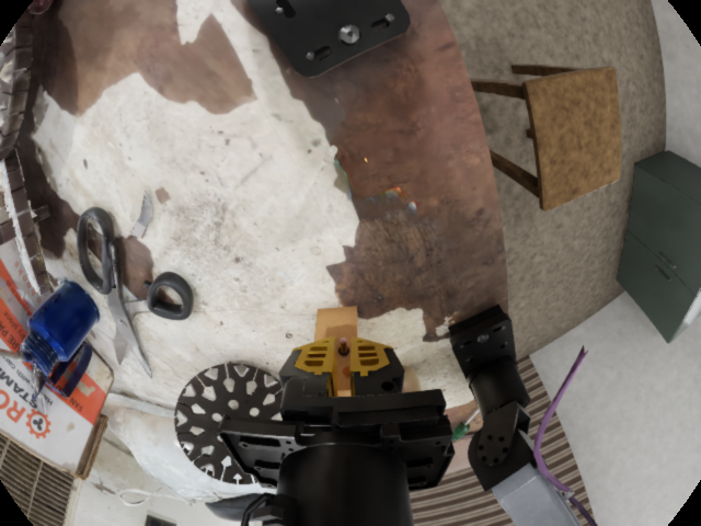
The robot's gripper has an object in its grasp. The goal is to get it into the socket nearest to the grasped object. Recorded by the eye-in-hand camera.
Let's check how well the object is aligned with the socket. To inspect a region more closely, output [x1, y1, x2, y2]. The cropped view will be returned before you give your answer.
[310, 310, 420, 420]
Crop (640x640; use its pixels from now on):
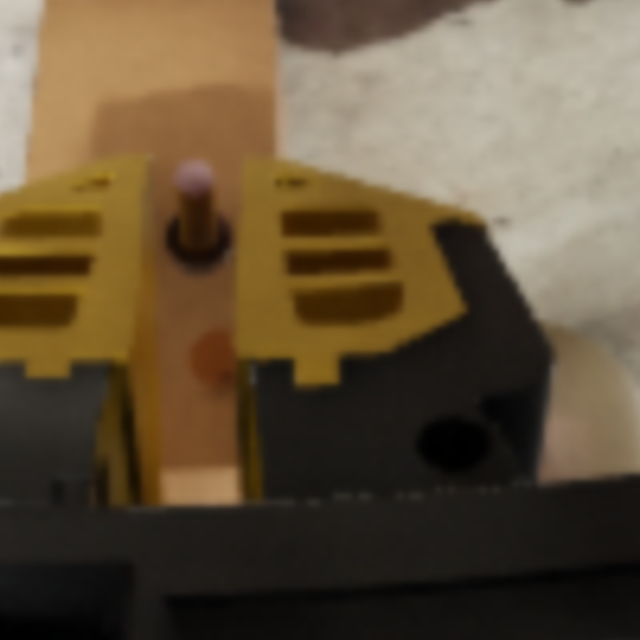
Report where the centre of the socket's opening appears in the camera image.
[223, 358]
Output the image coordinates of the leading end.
[199, 246]
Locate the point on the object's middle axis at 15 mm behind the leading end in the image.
[193, 190]
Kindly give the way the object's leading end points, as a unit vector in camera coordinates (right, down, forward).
[0.02, 0.69, 0.72]
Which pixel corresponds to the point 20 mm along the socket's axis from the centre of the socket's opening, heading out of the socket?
[206, 273]
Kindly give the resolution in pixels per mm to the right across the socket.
7.6
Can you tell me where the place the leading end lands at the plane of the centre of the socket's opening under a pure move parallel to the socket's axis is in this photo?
[218, 342]
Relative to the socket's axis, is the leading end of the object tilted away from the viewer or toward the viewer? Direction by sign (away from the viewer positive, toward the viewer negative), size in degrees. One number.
11
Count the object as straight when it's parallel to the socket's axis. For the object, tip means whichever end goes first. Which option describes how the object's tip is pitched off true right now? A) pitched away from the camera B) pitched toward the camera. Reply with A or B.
A
